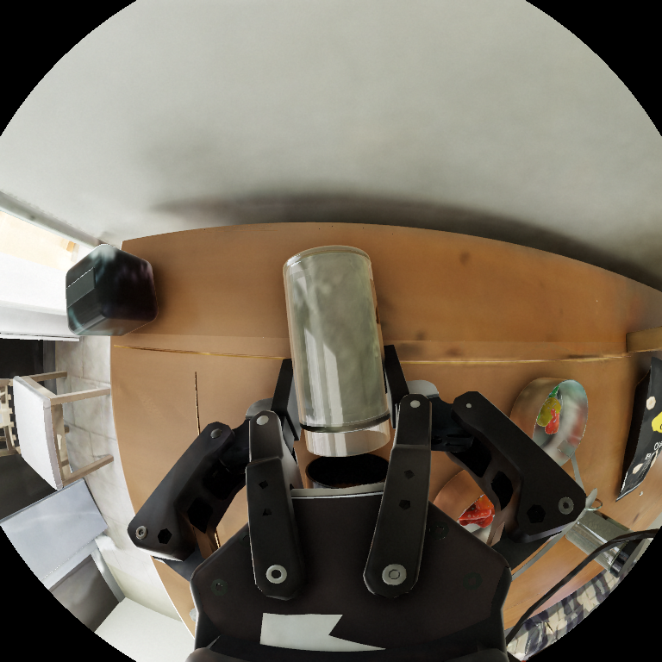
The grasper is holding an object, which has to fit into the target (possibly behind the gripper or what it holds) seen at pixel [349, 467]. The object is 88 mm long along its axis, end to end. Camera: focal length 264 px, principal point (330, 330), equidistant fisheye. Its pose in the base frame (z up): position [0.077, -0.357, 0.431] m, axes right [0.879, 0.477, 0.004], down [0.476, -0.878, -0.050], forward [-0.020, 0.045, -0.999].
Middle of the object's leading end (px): (348, 441)
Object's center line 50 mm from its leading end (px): (335, 338)
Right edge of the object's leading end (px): (389, 436)
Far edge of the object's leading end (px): (348, 430)
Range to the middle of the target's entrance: 14.0 cm
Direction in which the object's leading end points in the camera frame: [0.12, 0.99, -0.11]
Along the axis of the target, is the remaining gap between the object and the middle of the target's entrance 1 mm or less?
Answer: No
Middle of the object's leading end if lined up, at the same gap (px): (348, 438)
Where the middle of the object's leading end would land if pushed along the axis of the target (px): (348, 471)
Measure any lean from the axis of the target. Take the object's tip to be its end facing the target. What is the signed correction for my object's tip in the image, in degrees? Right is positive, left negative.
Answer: -6°
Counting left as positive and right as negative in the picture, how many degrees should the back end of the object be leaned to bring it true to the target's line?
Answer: -6°
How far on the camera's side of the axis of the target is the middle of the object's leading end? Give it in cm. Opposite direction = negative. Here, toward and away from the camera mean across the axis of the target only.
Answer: 0.4
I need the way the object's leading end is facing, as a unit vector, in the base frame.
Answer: [0.58, -0.81, 0.06]
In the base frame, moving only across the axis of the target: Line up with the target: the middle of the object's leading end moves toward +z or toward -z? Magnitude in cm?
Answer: -z, 0.4 cm
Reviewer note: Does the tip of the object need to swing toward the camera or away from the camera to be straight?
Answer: The tip needs to swing 3° away from the camera.
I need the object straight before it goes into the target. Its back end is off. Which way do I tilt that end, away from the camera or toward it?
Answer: Toward the camera.
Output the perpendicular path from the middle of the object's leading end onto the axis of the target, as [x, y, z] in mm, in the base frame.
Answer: [0.4, 0.2, -3.8]
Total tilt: 6°
